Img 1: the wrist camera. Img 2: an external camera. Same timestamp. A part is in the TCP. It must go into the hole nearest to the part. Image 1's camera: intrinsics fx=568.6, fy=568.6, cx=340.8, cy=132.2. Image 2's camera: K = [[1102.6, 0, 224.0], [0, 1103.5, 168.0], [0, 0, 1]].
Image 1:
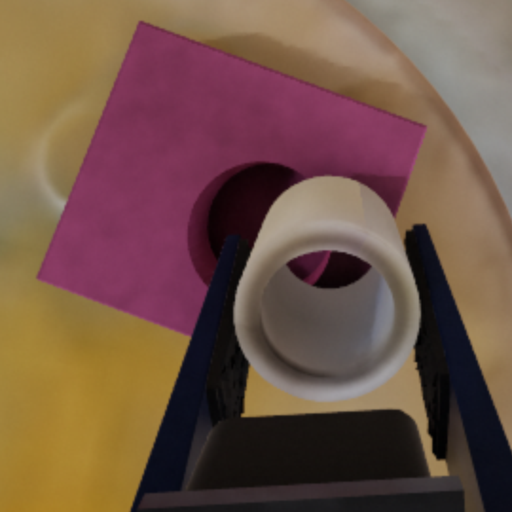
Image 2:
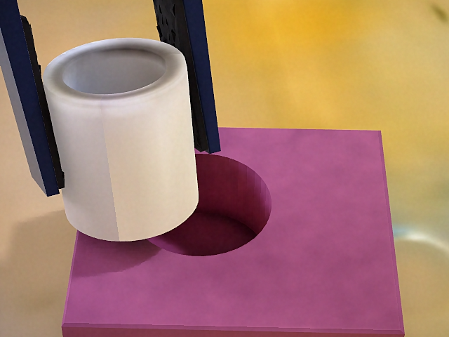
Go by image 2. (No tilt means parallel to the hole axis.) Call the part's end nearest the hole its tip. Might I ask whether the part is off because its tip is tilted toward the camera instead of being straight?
Yes

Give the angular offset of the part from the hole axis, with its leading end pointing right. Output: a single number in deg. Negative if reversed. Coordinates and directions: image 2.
3.2

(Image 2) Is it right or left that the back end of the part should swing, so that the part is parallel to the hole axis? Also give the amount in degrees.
Right, 3.2 deg

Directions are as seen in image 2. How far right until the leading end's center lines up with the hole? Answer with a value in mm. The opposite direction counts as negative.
21.7

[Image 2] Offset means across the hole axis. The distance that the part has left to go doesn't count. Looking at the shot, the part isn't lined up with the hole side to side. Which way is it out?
Left

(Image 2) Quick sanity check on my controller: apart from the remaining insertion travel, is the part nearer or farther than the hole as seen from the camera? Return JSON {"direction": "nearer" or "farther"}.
{"direction": "nearer"}

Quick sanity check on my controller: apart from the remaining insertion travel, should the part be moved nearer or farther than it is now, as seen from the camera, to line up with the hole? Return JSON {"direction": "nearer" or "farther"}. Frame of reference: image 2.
{"direction": "farther"}
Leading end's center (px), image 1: (329, 241)
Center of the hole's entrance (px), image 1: (260, 234)
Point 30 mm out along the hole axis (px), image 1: (245, 247)
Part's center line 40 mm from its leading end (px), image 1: (327, 300)
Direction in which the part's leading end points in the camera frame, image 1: [-0.01, -0.16, 0.99]
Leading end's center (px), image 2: (132, 204)
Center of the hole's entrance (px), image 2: (200, 202)
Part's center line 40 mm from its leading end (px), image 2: (117, 91)
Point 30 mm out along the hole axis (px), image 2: (199, 133)
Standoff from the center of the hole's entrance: 4.8 mm
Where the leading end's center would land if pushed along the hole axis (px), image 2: (133, 214)
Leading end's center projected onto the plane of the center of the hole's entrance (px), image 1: (329, 240)
